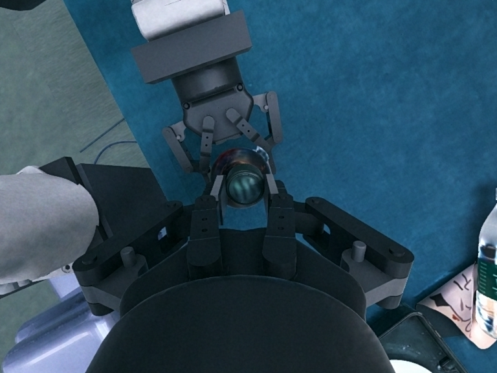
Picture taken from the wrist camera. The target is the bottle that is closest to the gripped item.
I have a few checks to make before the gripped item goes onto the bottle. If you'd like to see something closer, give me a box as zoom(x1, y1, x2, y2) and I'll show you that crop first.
zoom(190, 110, 290, 210)
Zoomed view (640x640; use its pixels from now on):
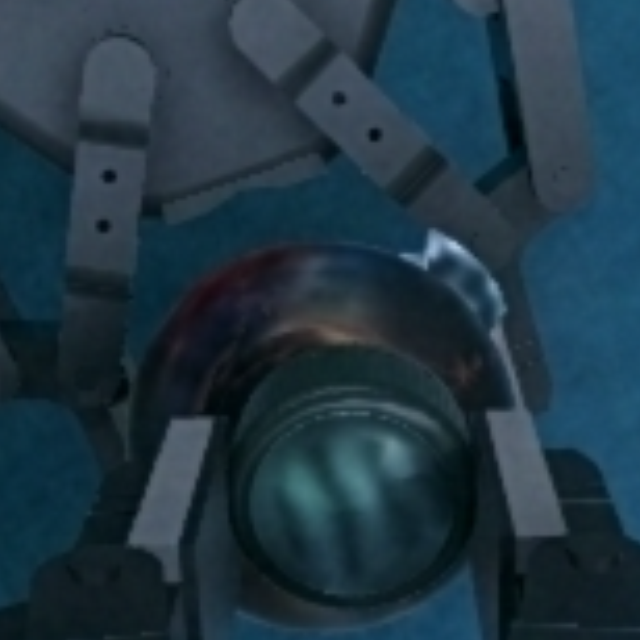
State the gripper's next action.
Swing the gripped item's rear end 23° up in the image, pivoting on its leading end. Shift the gripped item 6.3 mm left. Then slide it straight on.
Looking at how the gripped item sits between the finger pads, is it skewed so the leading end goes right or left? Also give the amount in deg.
0°
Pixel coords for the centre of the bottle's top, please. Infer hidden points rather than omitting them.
[306, 445]
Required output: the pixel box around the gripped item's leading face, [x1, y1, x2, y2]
[236, 341, 468, 552]
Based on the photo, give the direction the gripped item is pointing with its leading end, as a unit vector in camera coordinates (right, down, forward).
[-0.01, -0.43, 0.90]
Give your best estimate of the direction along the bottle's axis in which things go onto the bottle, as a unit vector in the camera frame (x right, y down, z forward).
[0.00, -0.05, 1.00]
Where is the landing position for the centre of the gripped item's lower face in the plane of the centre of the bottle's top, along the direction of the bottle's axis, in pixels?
[354, 448]
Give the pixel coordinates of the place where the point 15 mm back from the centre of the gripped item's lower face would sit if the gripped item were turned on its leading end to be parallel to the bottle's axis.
[350, 453]
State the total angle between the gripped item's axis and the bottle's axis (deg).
23°
